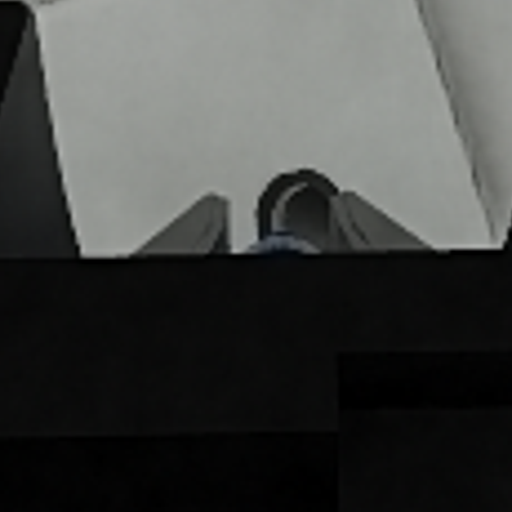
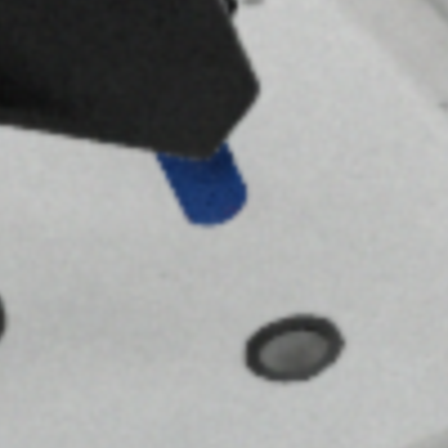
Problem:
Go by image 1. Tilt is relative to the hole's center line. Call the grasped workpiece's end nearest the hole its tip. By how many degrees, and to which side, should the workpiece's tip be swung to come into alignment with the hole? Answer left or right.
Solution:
10 degrees, right
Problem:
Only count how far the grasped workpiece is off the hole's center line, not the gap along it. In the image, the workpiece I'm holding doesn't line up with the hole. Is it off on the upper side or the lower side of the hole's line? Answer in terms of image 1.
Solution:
lower
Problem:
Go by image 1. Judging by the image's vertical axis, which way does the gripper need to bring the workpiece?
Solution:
Up
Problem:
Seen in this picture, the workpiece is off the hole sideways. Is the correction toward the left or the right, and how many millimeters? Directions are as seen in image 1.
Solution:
Toward the left, 1.4 mm
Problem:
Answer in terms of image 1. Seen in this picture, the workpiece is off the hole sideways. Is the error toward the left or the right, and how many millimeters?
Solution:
Toward the right, 1.4 mm
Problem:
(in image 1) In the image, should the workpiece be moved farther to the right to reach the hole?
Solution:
No
